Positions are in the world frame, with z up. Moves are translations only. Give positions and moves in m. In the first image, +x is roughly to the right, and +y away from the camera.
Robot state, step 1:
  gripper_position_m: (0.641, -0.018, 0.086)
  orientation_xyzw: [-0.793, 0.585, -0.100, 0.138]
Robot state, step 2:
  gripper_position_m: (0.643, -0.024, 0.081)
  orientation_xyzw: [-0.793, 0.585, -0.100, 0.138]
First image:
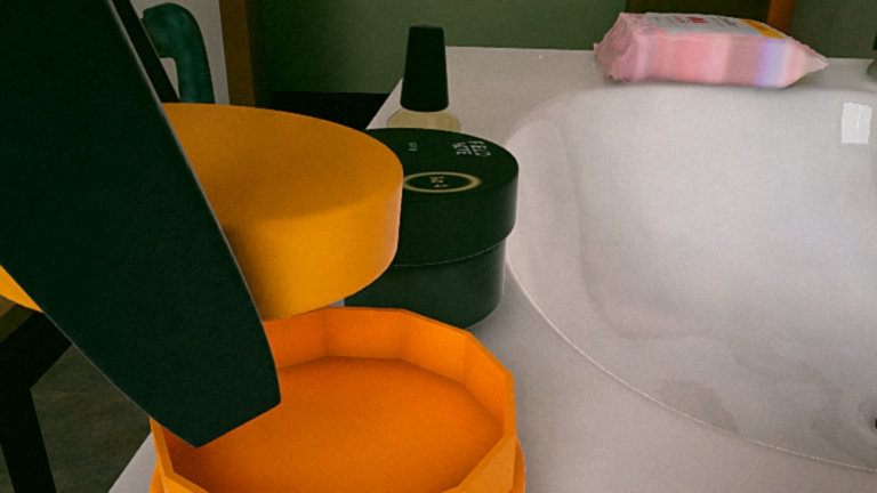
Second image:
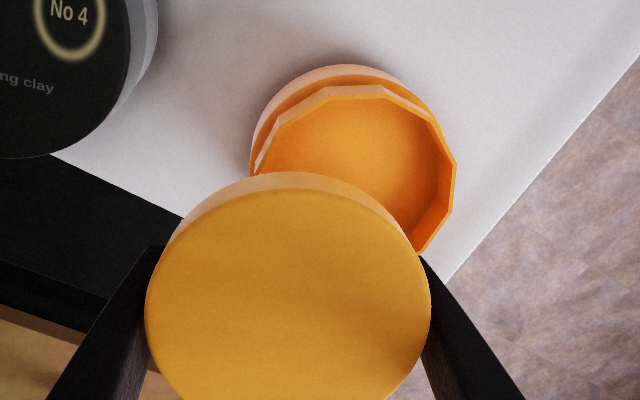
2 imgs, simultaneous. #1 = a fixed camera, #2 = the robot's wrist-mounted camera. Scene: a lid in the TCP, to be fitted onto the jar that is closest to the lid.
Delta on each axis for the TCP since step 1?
(0.002, -0.006, -0.005)
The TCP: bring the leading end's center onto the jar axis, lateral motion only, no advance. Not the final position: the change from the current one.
(0.025, -0.015, 0.000)
